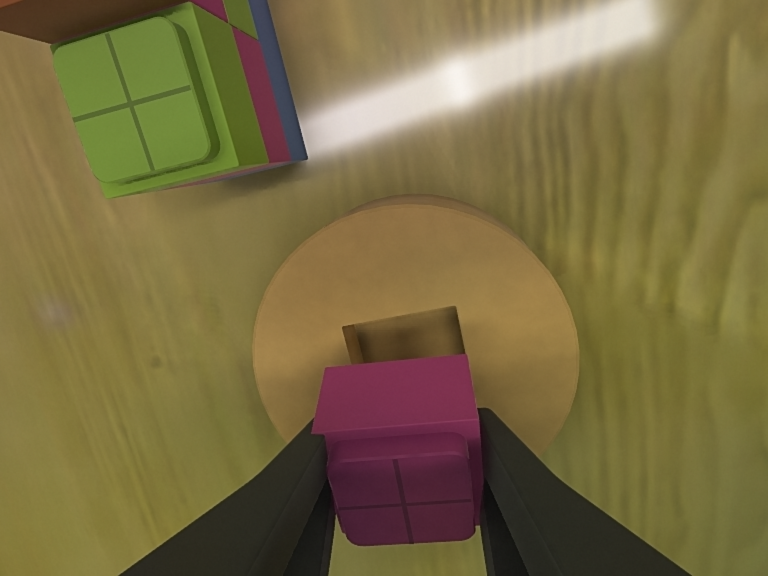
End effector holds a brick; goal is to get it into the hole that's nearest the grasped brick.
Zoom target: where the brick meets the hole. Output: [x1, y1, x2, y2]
[210, 150, 590, 530]
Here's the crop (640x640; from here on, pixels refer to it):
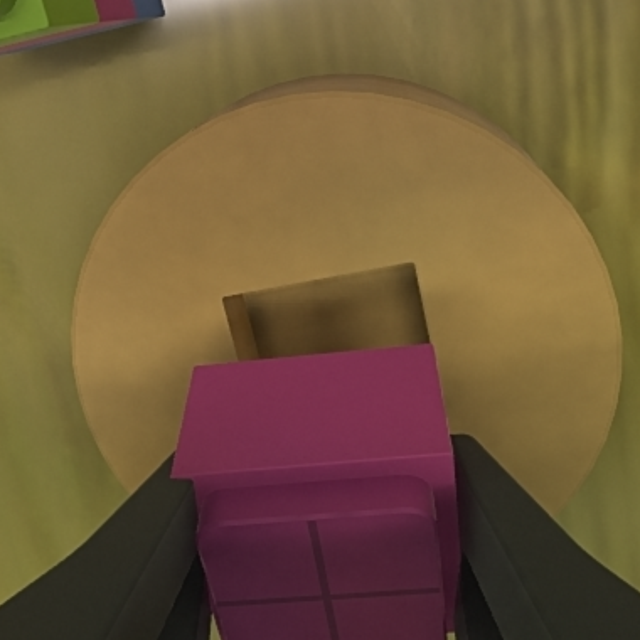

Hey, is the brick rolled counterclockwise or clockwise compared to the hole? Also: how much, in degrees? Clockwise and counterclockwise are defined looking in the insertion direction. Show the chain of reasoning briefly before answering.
Across its leading end, its midline runs from [215, 452] to [441, 433]
Matched to the hole, that would run from [218, 460] to [439, 425]
So it's rolled about 6° clockwise
Final answer: 6 deg clockwise

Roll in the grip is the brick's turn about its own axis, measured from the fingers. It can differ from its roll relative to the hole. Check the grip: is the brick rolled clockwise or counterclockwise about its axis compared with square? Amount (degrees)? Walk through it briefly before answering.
Across its leading end, its midline runs from [215, 452] to [441, 433]
Square in the fingers, that would run from [213, 443] to [441, 443]
So it's rolled about 7° counterclockwise
Final answer: 7 deg counterclockwise

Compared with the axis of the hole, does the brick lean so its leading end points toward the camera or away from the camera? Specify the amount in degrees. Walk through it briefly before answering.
Leading end at [326, 443]
20 mm back along its center line: [326, 565]
If it were straight, that would be at [314, 531]
The difference has a component of 35.4 px away from the camera
At about 7.21 px/mm, that's 35.4 / 7.21 = 4.9 mm
Its back end leans asin(4.9 / 20) = 14° that way, so its leading end points toward the camera
Final answer: 14 deg toward

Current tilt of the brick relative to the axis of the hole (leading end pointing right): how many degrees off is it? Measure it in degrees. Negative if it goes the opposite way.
-6

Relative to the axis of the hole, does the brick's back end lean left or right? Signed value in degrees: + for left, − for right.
-6

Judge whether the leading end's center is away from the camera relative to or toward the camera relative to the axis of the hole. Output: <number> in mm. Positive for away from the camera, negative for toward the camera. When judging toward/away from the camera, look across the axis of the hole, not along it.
-0.4

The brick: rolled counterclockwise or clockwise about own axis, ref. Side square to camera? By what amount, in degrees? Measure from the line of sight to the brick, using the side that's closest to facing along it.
7 deg counterclockwise

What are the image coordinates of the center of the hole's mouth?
[336, 369]

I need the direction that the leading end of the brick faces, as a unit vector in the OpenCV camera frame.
[0.03, -0.51, 0.86]

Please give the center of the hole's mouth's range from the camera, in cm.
14.3 cm

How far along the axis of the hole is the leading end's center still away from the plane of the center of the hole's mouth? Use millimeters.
25.1 mm

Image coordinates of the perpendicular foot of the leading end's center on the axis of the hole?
[326, 446]

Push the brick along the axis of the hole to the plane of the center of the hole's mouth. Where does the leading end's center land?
[337, 366]
